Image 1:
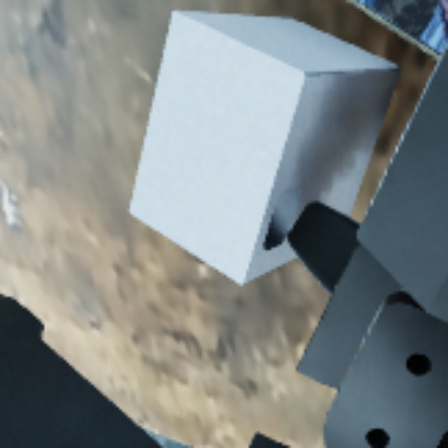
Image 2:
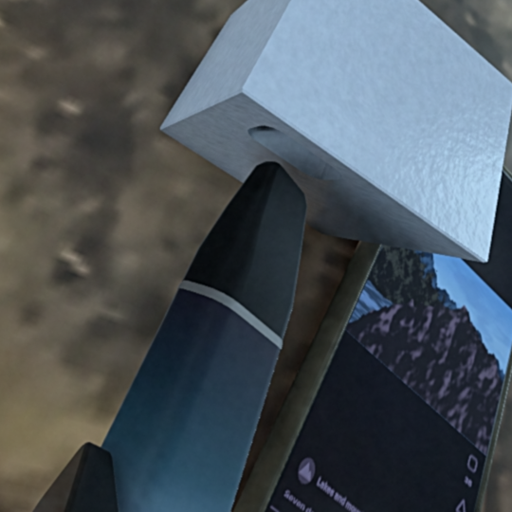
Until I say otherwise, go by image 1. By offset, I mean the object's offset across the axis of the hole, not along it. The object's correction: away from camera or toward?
Toward the camera.

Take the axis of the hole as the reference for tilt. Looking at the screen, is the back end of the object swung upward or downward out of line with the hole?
downward

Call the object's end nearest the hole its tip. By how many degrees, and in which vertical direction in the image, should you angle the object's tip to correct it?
8° down

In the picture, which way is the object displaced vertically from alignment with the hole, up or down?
Up

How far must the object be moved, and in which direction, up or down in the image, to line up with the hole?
2.2 mm down

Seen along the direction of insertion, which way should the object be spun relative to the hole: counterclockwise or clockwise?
It should be spun counterclockwise.

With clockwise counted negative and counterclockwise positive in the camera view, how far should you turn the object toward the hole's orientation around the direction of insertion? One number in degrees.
+21°

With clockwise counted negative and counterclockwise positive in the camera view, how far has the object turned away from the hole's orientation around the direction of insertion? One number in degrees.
-21°

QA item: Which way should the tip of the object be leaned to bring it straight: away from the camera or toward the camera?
The tip should be leaned 8° toward the camera.

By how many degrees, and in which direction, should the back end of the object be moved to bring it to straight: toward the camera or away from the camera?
8°, away from the camera

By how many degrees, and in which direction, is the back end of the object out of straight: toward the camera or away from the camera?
8°, toward the camera
